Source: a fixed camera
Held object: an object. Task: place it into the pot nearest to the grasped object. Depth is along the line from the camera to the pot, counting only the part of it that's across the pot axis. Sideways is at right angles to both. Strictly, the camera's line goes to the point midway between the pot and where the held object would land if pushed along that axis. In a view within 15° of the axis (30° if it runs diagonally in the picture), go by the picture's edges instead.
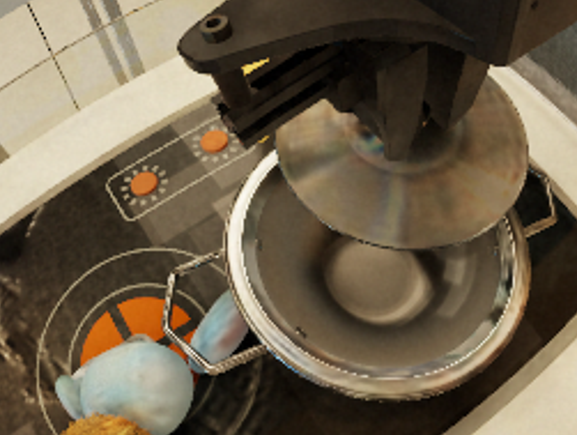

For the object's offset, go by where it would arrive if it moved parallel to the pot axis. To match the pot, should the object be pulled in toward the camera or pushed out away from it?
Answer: Pulled in

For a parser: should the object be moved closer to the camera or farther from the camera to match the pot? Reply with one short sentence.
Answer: It should be moved closer to the camera.

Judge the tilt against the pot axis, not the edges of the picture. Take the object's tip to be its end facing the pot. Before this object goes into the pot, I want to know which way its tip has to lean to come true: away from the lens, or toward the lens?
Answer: Toward the lens

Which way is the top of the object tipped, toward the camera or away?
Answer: toward

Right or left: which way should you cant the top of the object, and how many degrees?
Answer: Right, 5 degrees

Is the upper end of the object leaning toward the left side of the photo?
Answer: Yes
